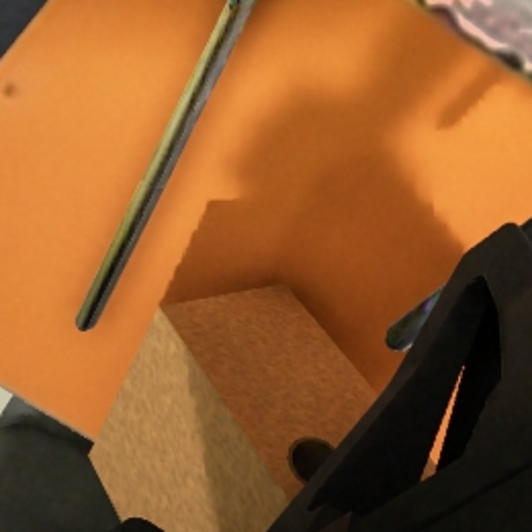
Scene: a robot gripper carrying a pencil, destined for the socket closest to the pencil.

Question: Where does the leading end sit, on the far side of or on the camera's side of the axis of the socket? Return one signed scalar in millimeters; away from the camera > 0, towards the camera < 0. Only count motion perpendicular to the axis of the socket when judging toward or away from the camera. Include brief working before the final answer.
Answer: Leading end at [390, 343], socket at [317, 463]
Gap along the axis ≈ 30.5 mm
Pushed straight in, it lands at [331, 453]
Its miss has a component of 16.0 px away from the camera
Scale that way ≈ 3.4 px/mm
Offset = 16.0 / 3.4 = 4.7 mm
So: 4.7
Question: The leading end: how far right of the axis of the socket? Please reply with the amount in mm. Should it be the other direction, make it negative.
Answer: 1.8
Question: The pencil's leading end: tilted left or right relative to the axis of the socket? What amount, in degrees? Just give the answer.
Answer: Left, 21 degrees
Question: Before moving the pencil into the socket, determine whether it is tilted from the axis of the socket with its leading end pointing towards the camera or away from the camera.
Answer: Away
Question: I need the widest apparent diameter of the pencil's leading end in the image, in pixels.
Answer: 25 px
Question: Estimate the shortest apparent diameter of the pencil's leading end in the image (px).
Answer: 14 px
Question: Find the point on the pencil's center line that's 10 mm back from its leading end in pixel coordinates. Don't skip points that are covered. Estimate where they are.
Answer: [422, 318]
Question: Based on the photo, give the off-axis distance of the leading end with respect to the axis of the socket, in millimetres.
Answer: 5.0 mm
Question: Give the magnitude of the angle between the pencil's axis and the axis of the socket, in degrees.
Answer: 22 degrees
